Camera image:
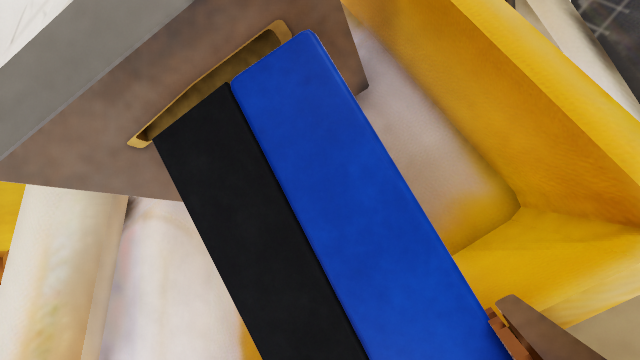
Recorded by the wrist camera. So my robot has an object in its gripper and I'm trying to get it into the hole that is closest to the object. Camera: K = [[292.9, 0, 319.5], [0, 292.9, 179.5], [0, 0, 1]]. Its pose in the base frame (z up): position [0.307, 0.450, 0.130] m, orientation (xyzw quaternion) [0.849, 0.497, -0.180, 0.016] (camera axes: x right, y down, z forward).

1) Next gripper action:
Swing the object's tail end 3° left and 9° to the near side, pivoting on its leading end. Move the object 5.5 mm left and 9.3 mm to the far side. Then slide it straight in.
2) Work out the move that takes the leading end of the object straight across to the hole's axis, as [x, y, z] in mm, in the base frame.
[0.0, -8.8, -6.2]
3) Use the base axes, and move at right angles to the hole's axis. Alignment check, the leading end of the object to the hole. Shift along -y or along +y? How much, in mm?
-y, 8.8 mm
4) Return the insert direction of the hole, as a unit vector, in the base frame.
[-1.00, 0.00, 0.00]
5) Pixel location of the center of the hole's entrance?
(203, 90)
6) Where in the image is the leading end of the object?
(225, 87)
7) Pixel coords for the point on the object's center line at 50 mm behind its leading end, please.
(327, 279)
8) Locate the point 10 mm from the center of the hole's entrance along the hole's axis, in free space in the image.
(215, 119)
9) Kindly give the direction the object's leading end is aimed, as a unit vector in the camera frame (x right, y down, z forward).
[-0.48, -0.87, 0.13]
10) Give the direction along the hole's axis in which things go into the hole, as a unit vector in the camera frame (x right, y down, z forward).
[-0.44, -0.85, 0.29]
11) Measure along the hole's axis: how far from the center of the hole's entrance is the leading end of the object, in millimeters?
9.2 mm
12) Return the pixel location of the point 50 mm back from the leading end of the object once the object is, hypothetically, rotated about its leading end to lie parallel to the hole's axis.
(318, 289)
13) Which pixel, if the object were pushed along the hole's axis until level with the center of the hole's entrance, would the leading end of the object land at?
(212, 59)
